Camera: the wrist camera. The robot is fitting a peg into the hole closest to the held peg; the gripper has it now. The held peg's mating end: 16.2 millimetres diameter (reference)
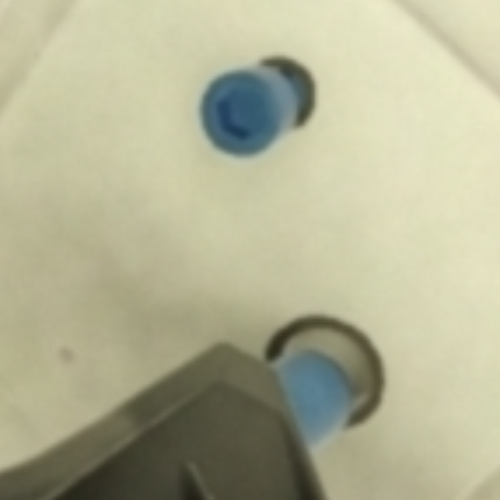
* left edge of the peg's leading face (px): (267, 385)
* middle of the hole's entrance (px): (324, 374)
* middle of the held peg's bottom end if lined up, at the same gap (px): (315, 386)
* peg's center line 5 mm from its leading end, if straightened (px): (301, 406)
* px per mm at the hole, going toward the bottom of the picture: 5.2
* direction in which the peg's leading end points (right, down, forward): [0.47, -0.13, 0.87]
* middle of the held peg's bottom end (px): (310, 394)
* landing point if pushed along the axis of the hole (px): (319, 382)
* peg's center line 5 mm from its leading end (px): (298, 402)
